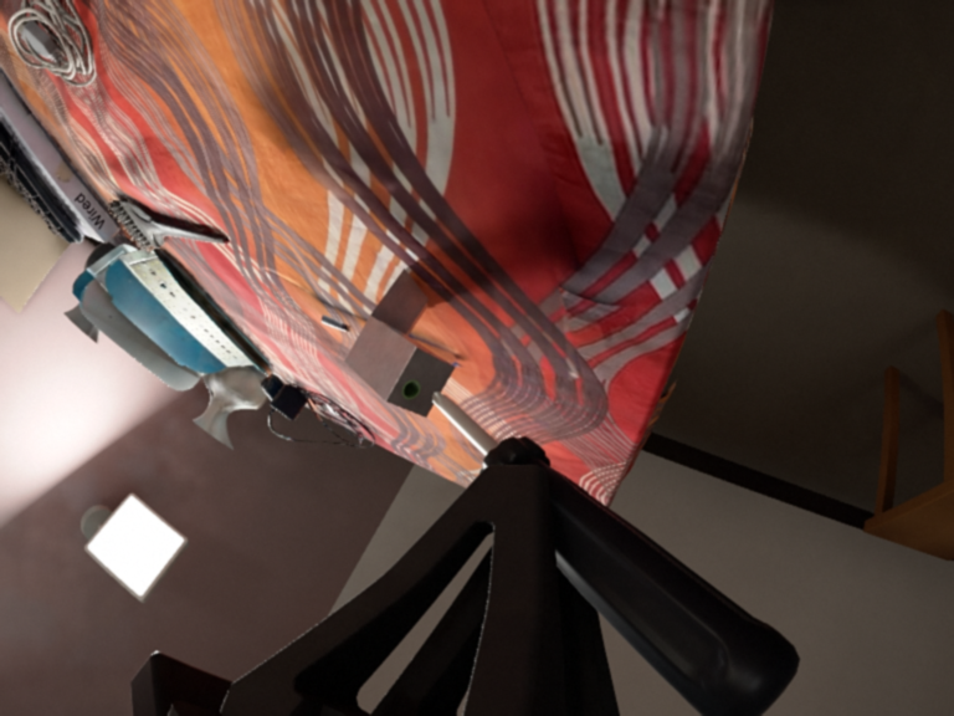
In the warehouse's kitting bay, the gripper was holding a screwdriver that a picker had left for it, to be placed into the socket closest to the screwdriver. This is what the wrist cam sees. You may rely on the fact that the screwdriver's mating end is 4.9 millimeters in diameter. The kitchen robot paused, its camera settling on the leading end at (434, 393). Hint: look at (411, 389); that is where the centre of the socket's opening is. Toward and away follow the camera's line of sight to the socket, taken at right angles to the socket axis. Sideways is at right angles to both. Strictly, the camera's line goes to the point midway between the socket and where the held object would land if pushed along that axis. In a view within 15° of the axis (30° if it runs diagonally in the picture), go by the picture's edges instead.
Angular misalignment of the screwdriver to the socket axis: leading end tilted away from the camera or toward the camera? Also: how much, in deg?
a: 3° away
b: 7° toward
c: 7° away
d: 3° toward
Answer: c
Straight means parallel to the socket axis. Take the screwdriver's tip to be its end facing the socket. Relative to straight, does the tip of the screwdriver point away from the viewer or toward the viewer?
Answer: away
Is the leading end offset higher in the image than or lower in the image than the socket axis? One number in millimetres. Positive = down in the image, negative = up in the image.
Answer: -4
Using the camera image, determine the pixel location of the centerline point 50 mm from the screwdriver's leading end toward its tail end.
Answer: (517, 474)
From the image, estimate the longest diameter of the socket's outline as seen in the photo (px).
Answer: 17 px
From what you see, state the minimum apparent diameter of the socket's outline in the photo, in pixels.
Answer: 13 px
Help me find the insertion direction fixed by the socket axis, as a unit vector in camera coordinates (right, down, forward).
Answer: [-0.58, -0.34, 0.74]
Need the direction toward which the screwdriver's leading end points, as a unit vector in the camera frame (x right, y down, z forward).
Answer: [-0.47, -0.32, 0.82]
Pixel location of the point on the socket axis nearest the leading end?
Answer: (429, 404)
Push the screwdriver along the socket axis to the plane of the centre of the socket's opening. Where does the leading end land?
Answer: (416, 379)
